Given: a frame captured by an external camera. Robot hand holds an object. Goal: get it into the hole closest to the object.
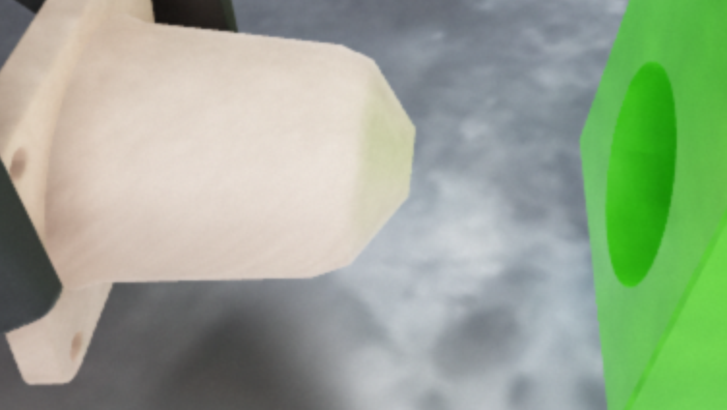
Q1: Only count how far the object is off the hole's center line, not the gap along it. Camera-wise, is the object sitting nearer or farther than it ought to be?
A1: farther

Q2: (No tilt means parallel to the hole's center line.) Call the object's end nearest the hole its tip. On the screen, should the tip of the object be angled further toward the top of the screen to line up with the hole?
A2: No

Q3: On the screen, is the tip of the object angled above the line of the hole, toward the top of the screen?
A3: Yes

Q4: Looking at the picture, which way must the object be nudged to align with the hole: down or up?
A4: Up

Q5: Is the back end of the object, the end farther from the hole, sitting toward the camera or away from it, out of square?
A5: Away from it

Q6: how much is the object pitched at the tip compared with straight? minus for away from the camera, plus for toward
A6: +3°
